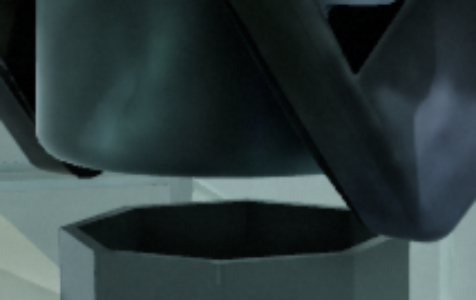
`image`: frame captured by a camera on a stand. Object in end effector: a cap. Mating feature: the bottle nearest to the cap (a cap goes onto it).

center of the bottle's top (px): (232, 227)
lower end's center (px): (239, 153)
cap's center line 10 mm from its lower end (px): (239, 42)
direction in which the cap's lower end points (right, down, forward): [-0.02, 0.99, 0.17]
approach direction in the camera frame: [-0.01, 0.98, 0.18]
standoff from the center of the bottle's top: 7 mm
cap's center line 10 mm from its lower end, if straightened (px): (238, 43)
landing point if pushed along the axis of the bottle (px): (239, 224)

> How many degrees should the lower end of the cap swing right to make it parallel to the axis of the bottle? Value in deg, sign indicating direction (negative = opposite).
1

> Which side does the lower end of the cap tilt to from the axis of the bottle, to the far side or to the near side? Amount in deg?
1° to the near side

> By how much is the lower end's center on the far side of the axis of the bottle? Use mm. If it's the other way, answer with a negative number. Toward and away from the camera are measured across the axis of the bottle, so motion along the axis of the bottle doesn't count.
1

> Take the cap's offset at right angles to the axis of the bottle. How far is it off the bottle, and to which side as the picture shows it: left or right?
1 mm to the right

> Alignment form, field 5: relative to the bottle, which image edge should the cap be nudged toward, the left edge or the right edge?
Left edge
